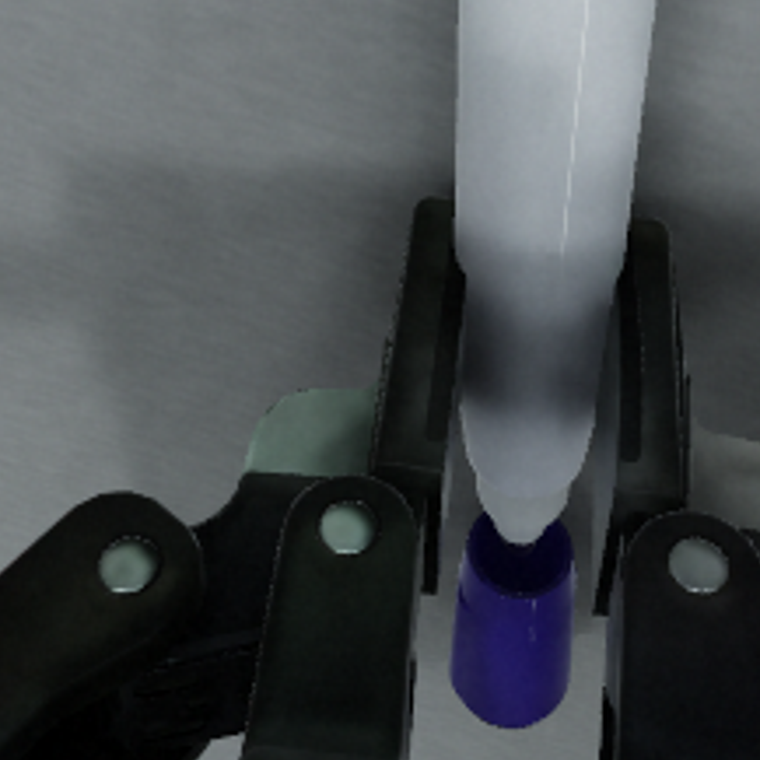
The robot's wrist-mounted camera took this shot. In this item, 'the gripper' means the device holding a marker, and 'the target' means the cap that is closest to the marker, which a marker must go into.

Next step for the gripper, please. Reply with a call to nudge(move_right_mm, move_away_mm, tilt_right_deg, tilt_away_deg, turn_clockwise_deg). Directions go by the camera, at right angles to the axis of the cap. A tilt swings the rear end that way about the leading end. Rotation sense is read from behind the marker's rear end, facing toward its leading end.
nudge(-0.2, 0.0, 1, 2, 0)
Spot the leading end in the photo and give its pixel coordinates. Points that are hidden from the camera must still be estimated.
(521, 547)
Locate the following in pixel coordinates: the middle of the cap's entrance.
(519, 548)
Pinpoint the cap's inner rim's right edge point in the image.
(566, 554)
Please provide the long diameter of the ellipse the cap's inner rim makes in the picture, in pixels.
93 px
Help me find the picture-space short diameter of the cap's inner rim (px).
84 px
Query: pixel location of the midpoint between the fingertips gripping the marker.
(536, 264)
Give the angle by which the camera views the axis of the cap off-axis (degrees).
32 deg
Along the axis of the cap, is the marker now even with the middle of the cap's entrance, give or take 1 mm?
yes
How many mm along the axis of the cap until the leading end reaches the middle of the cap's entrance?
0.2 mm
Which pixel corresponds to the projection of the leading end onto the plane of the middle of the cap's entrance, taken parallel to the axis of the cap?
(521, 547)
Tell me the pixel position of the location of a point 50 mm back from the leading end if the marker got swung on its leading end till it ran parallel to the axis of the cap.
(544, 291)
